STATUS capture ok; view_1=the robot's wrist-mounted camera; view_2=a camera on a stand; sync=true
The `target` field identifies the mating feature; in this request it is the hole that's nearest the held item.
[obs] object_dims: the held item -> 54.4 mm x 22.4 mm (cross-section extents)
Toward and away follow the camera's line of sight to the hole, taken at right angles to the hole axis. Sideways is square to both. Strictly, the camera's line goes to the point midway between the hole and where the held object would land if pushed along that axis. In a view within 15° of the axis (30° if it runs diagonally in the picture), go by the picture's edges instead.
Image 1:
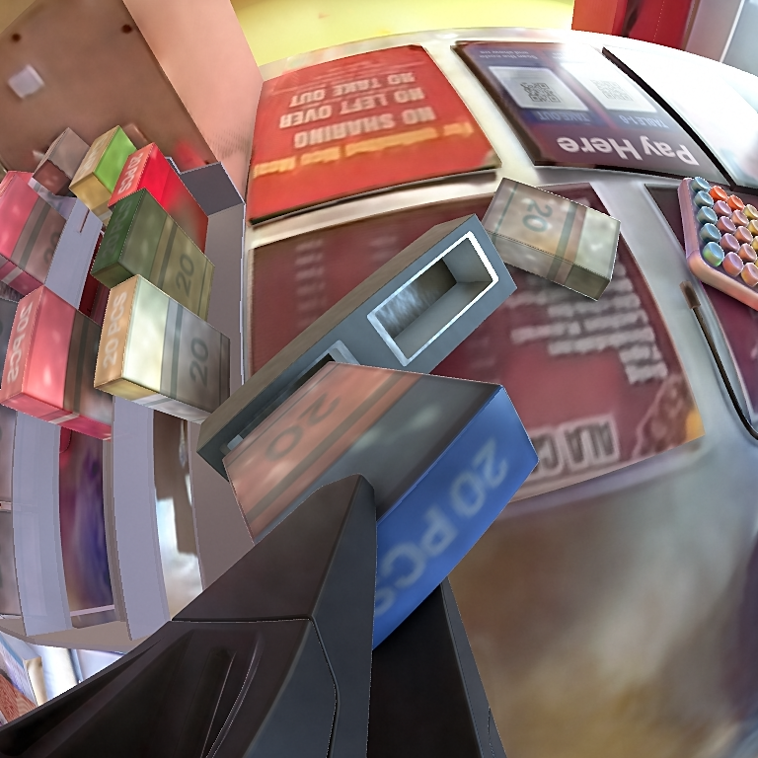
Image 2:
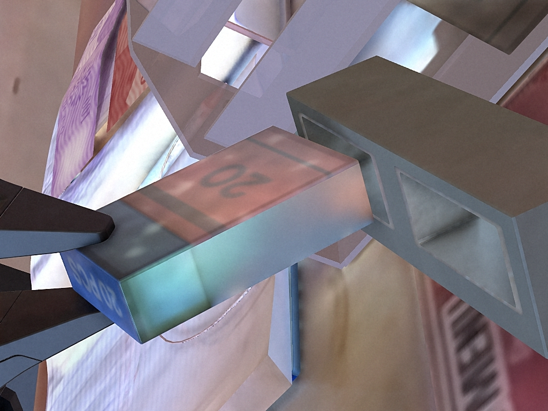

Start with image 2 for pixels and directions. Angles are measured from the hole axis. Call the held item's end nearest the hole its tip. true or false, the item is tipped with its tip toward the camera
false
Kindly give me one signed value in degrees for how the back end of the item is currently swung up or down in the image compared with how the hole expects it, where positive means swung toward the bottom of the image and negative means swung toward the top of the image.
+3°
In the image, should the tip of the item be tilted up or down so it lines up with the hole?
down
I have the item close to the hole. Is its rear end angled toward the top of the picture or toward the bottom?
Bottom
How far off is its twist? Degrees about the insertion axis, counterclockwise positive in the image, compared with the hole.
-2
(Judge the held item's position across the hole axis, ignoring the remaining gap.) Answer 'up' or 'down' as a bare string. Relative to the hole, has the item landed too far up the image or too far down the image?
up
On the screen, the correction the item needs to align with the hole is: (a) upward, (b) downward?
(b) downward
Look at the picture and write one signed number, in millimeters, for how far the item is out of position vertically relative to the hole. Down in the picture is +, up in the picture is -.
-1.8 mm
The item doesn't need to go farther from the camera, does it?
No, it doesn't.
